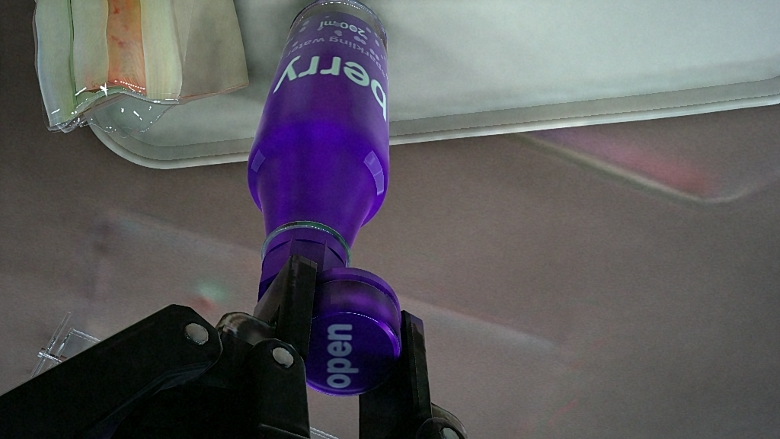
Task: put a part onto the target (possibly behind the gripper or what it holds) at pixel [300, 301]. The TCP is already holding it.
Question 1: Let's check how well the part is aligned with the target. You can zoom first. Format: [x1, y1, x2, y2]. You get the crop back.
[170, 149, 460, 439]
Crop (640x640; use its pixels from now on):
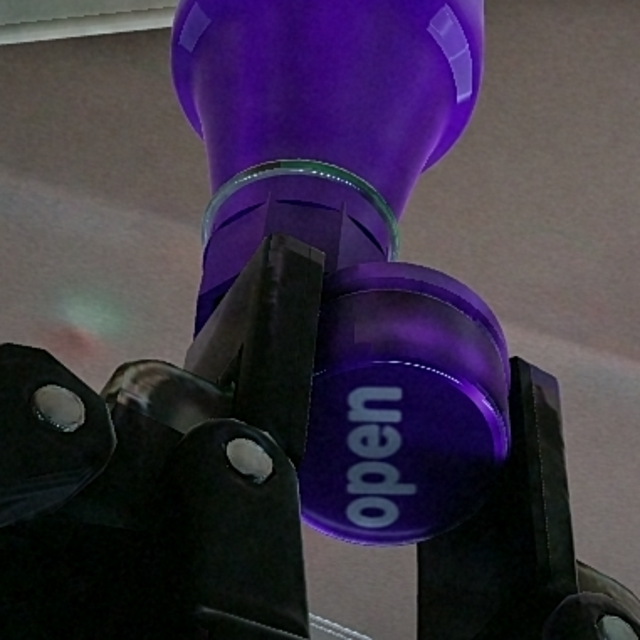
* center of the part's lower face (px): (387, 364)
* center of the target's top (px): (287, 337)
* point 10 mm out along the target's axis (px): (278, 396)
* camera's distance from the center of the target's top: 18.2 cm
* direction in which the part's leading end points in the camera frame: [-0.04, -0.46, 0.89]
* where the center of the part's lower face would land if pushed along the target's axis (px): (389, 343)
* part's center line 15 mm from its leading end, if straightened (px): (381, 458)
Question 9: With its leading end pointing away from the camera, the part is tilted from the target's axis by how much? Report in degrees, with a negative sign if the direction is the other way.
9
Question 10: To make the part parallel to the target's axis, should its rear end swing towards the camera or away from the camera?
away
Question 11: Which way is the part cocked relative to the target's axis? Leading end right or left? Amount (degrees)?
left, 1°
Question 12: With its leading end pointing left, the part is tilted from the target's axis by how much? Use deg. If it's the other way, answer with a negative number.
1
